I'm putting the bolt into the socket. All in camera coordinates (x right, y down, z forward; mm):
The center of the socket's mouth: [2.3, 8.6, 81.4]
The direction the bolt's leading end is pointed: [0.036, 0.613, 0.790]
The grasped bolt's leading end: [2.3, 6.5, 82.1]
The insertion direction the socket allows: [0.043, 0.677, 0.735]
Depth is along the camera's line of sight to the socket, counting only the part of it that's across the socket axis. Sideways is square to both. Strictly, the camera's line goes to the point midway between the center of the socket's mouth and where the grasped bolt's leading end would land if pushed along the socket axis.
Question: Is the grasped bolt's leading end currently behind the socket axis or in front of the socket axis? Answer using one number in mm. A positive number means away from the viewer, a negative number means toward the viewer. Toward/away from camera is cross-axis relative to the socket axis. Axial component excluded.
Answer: 2.0
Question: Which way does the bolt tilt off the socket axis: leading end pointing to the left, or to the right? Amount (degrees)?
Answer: 0°
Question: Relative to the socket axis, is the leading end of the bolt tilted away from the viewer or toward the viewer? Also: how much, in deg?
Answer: Away, 5°
